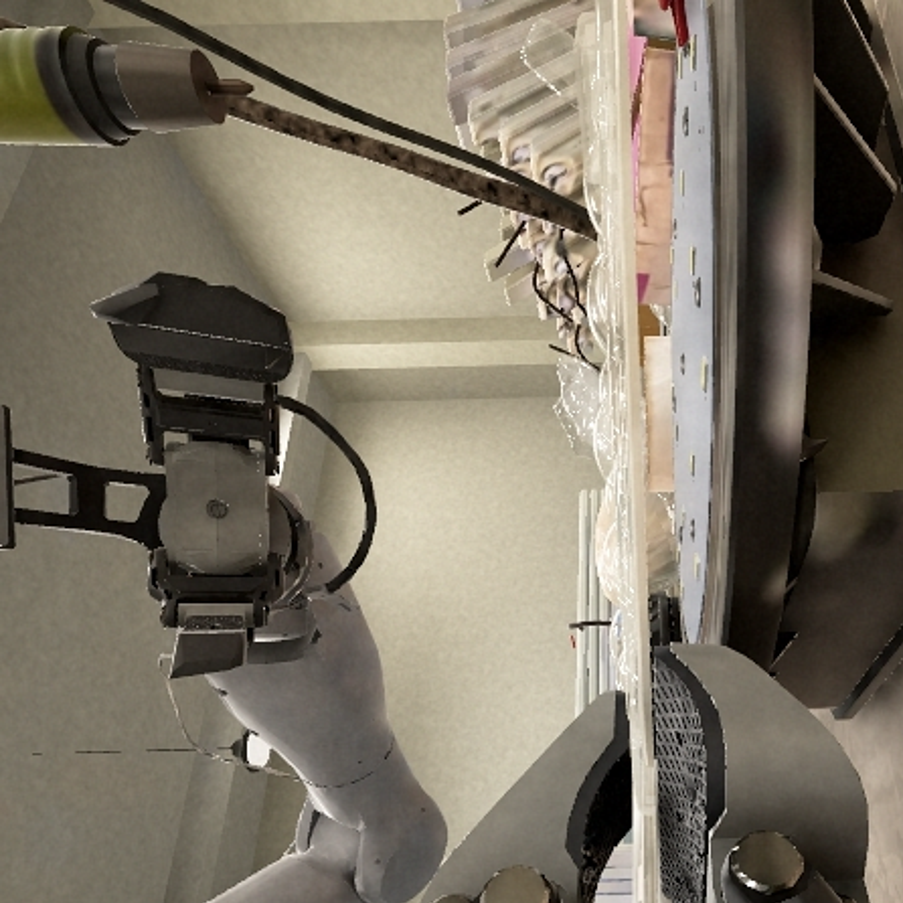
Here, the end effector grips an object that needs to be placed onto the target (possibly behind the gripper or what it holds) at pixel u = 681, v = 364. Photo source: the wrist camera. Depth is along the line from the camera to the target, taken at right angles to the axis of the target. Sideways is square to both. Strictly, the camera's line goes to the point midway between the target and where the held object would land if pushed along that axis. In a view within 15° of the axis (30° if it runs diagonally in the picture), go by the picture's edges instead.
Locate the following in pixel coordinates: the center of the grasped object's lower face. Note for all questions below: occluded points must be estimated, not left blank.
(641, 427)
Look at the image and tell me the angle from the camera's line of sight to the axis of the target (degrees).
86.7 degrees
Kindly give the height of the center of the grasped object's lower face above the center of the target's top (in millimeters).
11 mm
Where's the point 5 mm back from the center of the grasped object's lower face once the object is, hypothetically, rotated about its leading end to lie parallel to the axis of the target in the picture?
(623, 428)
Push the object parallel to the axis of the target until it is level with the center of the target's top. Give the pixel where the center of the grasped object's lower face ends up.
(684, 426)
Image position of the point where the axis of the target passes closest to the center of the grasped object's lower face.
(640, 365)
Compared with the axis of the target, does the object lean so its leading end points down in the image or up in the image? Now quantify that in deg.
up, 0.6 degrees
